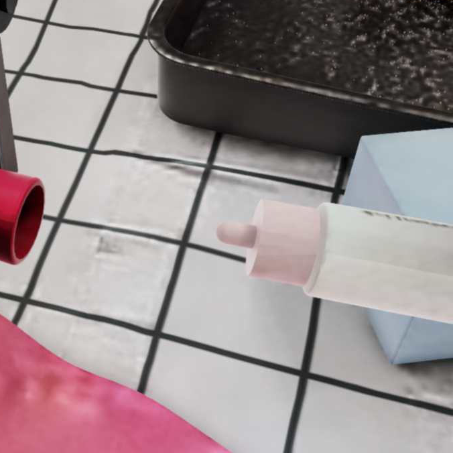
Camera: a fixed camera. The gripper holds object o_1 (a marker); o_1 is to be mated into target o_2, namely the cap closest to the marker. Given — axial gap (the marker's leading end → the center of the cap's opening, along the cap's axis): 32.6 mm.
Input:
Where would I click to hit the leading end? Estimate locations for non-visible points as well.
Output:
[216, 230]
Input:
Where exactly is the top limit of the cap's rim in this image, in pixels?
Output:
[39, 184]
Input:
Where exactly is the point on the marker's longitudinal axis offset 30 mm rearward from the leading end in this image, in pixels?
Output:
[410, 266]
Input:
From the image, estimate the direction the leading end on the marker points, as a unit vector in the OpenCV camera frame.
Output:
[-0.97, -0.18, 0.15]
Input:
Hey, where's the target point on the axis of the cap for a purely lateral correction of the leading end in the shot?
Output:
[207, 271]
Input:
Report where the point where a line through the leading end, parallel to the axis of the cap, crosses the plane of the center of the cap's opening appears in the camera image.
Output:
[29, 181]
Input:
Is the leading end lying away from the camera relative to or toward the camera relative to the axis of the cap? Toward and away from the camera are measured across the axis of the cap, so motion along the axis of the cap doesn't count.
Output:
Toward
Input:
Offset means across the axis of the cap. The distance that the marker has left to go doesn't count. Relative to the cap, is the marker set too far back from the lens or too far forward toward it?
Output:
Too far forward toward the lens, 6.2 mm.
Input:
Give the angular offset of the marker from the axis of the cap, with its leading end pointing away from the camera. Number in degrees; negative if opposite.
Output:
-9.4
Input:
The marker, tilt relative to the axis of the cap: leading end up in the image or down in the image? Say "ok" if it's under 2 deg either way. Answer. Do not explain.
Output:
Down
